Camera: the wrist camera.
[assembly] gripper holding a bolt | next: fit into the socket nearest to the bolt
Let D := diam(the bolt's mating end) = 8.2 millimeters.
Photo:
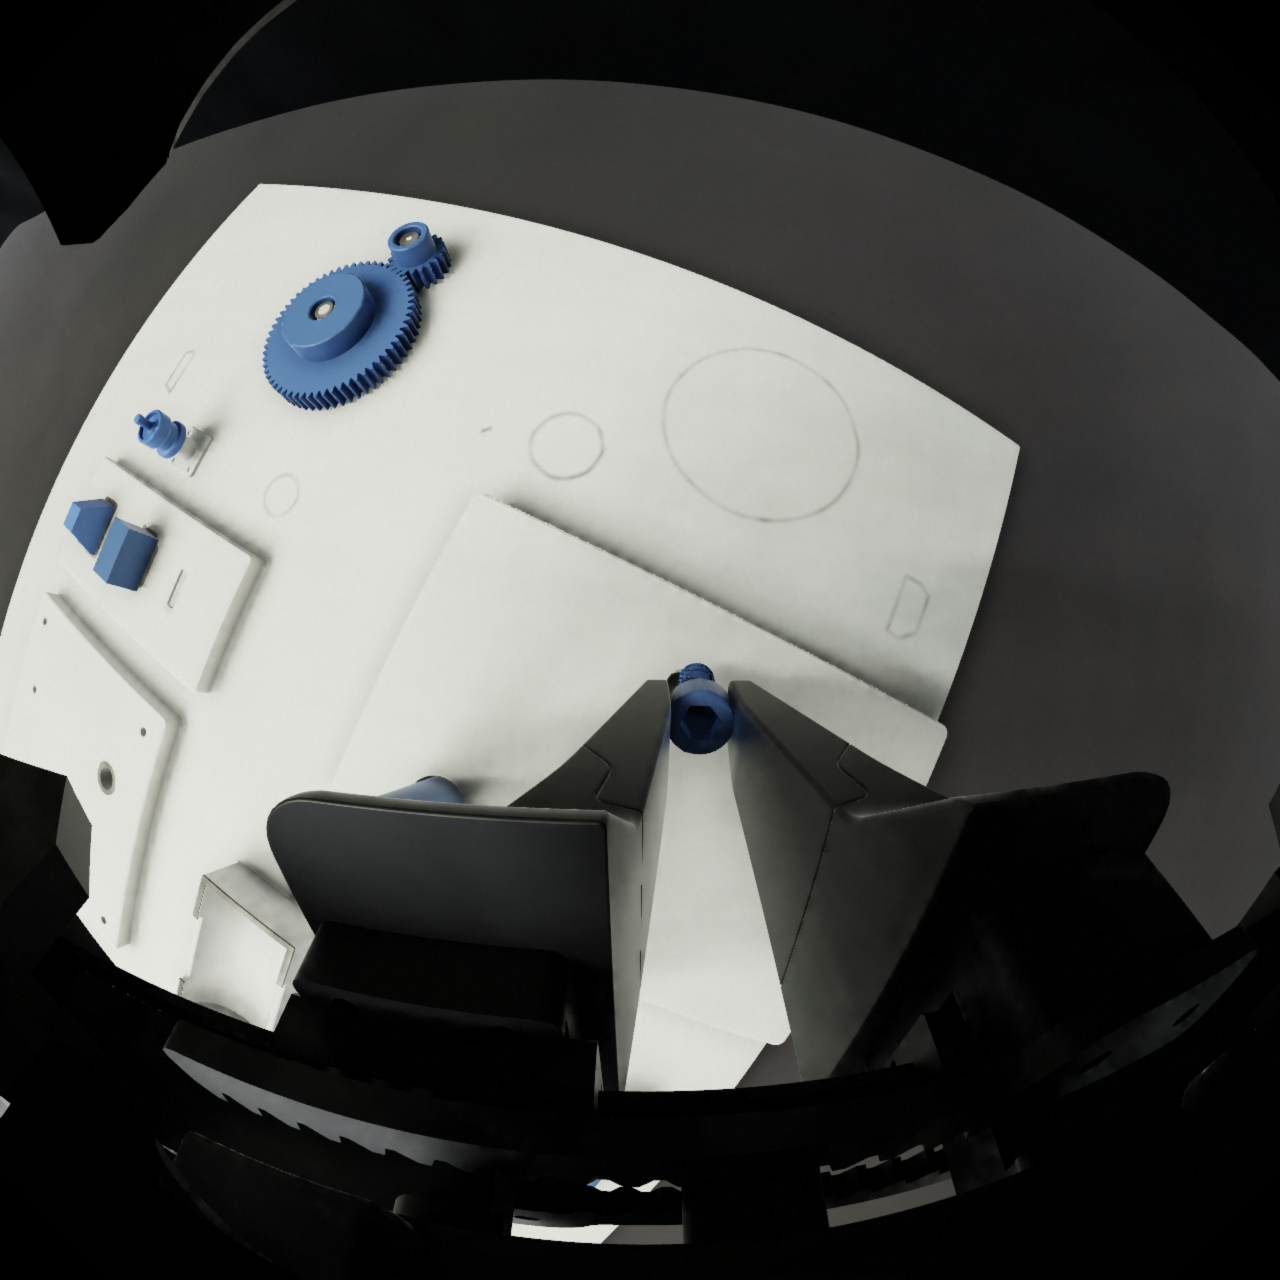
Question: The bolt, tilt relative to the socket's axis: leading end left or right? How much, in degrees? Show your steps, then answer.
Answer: Leading end at (696, 679)
20 mm back along its center line: (698, 708)
If it were straight, that would be at (707, 675)
The difference has a component of 8.1 px left
At about 5.07 px/mm, that's 8.1 / 5.07 = 1.6 mm
Its rear end leans asin(1.6 / 20) = 5° that way, so its leading end points right
So: Right, 5°

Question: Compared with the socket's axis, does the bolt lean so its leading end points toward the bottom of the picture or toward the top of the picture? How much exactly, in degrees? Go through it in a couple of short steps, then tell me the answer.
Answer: Leading end at (696, 679)
20 mm back along its center line: (698, 708)
If it were straight, that would be at (707, 675)
The difference has a component of 33.4 px toward the bottom of the picture
At about 5.11 px/mm, that's 33.4 / 5.11 = 6.5 mm
Its rear end leans asin(6.5 / 20) = 19° that way, so its leading end points toward the top of the picture
So: Up, 19°

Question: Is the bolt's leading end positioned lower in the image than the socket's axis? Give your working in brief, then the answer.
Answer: Leading end at (696, 679), socket at (683, 686)
Gap along the axis ≈ 14.7 mm
Pushed straight in, it lands at (689, 681)
Its miss has a component of 4.7 px toward the top of the picture
Scale that way ≈ 3.91 px/mm
Offset = 4.7 / 3.91 = 1.2 mm
So: No
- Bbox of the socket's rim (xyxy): [666, 669, 701, 704]
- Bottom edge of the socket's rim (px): (684, 704)
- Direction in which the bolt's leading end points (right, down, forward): [0.07, -0.22, 0.97]
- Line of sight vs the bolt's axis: 17°
